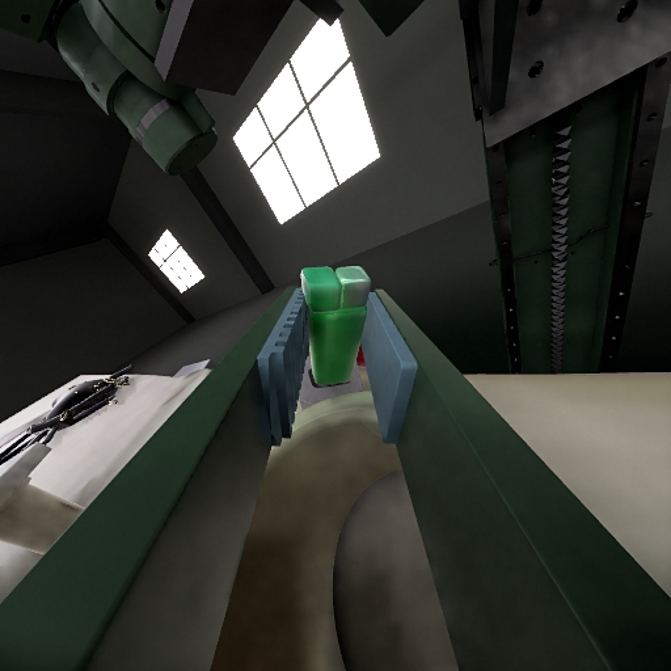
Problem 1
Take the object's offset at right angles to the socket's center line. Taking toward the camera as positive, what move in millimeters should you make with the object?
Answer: -1.9 mm

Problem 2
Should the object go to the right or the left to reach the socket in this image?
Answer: The left
